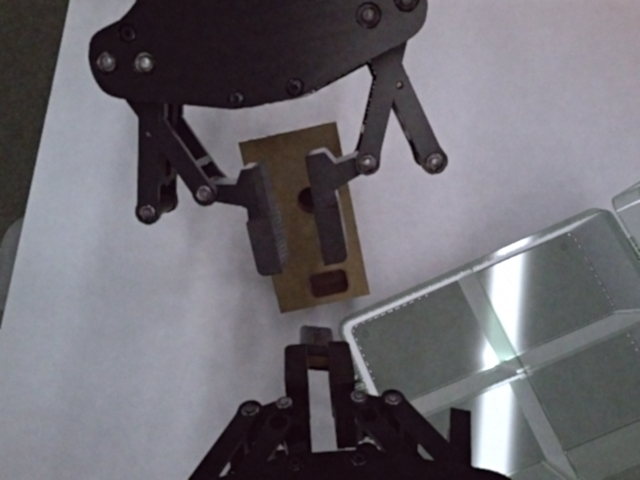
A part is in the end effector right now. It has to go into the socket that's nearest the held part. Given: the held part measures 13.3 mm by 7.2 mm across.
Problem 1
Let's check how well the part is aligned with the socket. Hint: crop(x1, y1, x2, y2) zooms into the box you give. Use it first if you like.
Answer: crop(240, 240, 400, 400)
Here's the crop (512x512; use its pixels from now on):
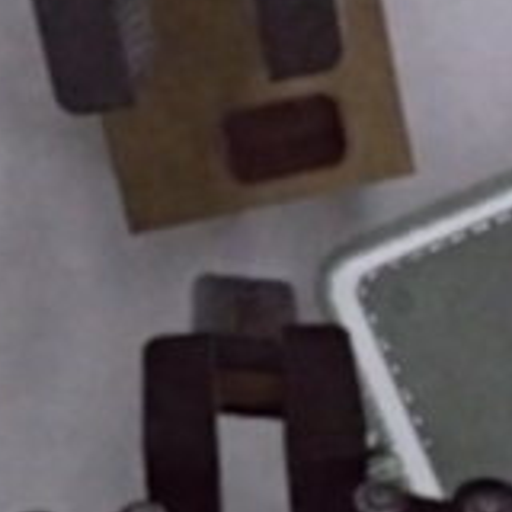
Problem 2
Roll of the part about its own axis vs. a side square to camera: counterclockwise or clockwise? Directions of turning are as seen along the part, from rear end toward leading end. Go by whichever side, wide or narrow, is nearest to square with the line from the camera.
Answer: Clockwise
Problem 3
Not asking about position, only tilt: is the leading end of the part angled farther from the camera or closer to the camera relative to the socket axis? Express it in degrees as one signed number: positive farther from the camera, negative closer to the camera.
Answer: -1
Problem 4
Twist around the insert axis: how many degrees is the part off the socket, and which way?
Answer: 19°, clockwise
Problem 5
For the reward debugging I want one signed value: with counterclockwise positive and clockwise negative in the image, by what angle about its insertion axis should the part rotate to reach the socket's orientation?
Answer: 19°
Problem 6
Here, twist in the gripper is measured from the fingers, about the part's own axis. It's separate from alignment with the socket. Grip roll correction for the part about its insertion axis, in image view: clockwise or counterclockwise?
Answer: counterclockwise
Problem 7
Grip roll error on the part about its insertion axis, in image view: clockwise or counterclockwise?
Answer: clockwise
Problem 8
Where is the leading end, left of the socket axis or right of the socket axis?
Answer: Left
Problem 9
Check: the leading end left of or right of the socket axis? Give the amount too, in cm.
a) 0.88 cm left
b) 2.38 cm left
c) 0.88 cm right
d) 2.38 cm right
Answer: a
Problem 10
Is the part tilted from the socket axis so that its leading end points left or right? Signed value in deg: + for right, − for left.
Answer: 0
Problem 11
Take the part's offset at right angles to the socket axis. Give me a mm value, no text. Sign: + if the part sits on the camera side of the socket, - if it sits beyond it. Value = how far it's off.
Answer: -8.6
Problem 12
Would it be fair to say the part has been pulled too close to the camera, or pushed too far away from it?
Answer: pushed
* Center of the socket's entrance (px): (284, 139)
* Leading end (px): (241, 302)
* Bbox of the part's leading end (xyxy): [185, 270, 297, 333]
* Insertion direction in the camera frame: [-0.05, -0.24, 0.97]
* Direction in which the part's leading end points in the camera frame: [-0.05, -0.26, 0.96]
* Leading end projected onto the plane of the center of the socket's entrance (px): (232, 202)
